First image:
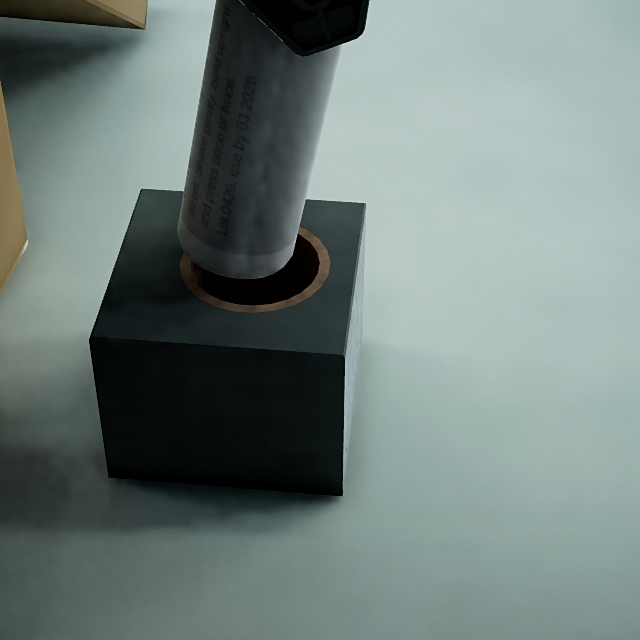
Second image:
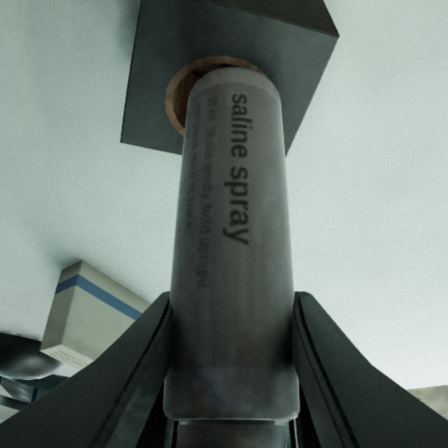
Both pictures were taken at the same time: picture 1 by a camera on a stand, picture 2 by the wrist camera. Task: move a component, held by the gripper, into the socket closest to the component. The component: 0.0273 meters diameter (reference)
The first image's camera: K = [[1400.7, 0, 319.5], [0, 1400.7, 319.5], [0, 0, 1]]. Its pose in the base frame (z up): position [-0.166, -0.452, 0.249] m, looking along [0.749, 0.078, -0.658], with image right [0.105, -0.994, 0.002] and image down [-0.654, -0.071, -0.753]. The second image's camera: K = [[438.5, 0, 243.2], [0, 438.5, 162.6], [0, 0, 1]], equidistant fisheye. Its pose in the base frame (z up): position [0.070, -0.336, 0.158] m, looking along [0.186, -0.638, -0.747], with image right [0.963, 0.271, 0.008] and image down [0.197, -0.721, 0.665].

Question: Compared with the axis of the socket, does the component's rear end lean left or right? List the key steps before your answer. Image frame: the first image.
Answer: Leading end at (234, 246)
50 mm back along its center line: (272, 59)
If it were straight, that would be at (225, 58)
The difference has a component of 46.7 px right
At about 4.75 px/mm, that's 46.7 / 4.75 = 9.8 mm
Its rear end leans asin(9.8 / 50) = 11° that way, so its leading end points left
Answer: Right
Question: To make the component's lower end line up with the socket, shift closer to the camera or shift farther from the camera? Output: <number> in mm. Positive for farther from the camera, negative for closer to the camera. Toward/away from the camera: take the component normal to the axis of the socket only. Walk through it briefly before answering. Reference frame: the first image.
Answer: The first image: leading end at (234, 246), socket at (255, 263)
The second image: leading end at (234, 98), socket at (220, 105)
Let g be the gap along the axis, d the offset away from the first image's camera, and s the offset to the right in the first image
s ≈ -4.6 mm
In the first image it looks 4.2 mm out along the axis: 0.78 g + 0.63 d + 0.01 s = 4.2
In the second image it looks 4.0 mm across the axis (right is positive): 1.0 d - 0.02 s = 4.0
Solving: g = 2.3 mm, d = 3.9 mm
Answer: -3.9
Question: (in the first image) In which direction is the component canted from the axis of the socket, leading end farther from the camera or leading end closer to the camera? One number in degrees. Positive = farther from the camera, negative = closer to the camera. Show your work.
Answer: If it were straight, the component would be seen about 52° from end-on
It's seen about 54° from end-on
Its rear end leans 54 - 52 = 2° farther from the camera, so its leading end points closer to the camera
Answer: -2
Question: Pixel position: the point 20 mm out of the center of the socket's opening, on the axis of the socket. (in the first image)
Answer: (252, 193)
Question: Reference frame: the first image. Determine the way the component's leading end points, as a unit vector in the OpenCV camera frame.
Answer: [-0.20, 0.76, 0.62]
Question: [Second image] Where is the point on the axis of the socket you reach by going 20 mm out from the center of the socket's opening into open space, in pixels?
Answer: (218, 146)
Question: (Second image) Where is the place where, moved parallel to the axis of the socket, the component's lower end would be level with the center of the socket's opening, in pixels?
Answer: (234, 94)
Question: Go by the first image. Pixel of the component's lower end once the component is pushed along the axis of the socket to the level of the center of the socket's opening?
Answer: (234, 253)
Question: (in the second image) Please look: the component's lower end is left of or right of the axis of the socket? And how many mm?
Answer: Right, 4.1 mm
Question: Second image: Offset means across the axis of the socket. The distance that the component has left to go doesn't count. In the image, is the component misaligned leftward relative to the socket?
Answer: No
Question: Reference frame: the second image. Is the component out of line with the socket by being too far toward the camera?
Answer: Yes
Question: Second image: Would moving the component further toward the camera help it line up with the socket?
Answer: No
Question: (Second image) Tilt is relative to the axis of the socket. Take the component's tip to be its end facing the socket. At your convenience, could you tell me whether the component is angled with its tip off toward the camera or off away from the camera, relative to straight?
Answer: Toward
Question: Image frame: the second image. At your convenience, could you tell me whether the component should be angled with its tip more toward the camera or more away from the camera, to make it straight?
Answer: Away
